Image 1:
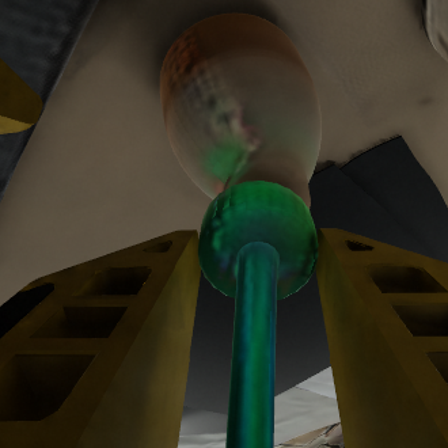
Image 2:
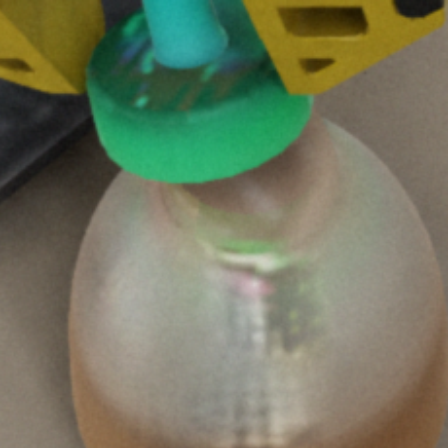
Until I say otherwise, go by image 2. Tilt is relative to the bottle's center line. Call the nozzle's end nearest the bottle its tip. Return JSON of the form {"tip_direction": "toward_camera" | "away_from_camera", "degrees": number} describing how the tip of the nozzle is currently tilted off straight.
{"tip_direction": "toward_camera", "degrees": 19.0}

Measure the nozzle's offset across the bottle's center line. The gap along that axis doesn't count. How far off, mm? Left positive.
5.6 mm

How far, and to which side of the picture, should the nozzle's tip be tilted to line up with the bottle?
6.1° to the left

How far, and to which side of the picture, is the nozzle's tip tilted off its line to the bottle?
6.1° to the right

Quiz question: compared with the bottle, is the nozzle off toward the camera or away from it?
Away from it
